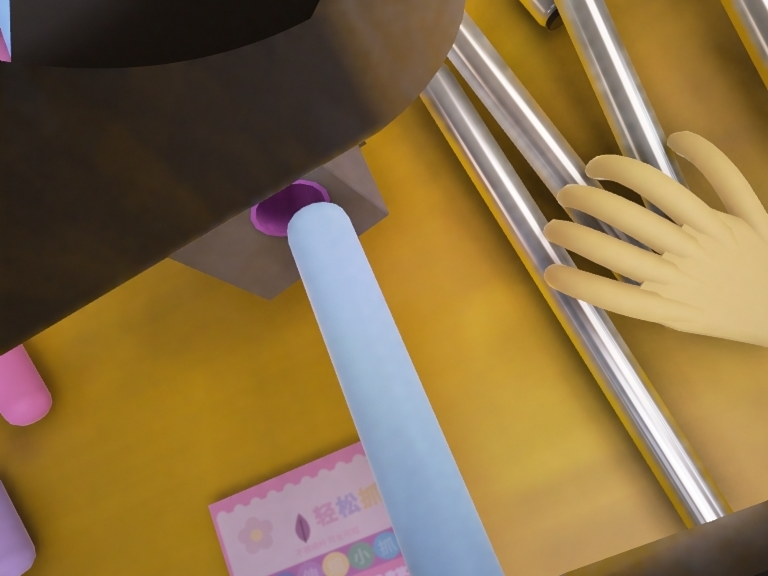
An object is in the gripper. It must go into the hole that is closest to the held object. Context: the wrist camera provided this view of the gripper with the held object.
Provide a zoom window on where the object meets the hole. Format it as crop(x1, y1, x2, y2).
crop(120, 50, 490, 420)
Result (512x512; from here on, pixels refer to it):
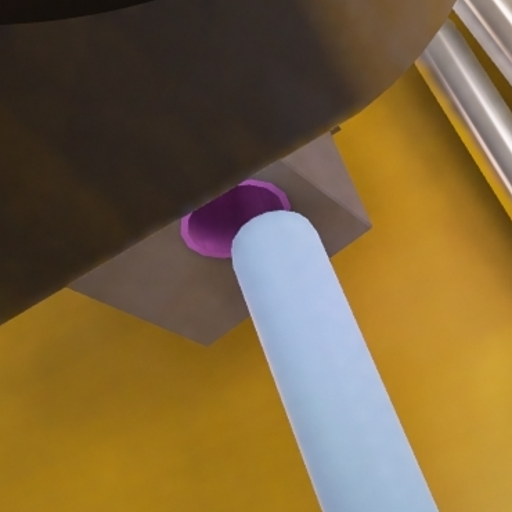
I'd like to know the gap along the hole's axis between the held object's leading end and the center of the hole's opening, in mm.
4.3
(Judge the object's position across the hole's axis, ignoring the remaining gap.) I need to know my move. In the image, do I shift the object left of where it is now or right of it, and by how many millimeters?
Left of it, 3.8 mm
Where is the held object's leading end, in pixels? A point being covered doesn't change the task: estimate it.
[269, 234]
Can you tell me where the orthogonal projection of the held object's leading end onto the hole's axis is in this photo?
[244, 242]
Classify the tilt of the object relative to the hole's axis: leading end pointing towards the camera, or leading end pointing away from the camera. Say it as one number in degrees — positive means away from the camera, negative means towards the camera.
-3
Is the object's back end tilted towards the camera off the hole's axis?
No
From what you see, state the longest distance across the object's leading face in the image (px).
83
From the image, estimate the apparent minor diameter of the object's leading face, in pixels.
49
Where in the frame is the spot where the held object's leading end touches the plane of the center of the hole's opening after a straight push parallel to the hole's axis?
[261, 212]
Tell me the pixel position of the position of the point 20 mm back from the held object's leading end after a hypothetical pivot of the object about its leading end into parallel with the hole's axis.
[311, 348]
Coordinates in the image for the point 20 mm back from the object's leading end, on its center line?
[316, 351]
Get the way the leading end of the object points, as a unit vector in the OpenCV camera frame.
[-0.36, -0.81, 0.46]
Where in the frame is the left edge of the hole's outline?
[188, 236]
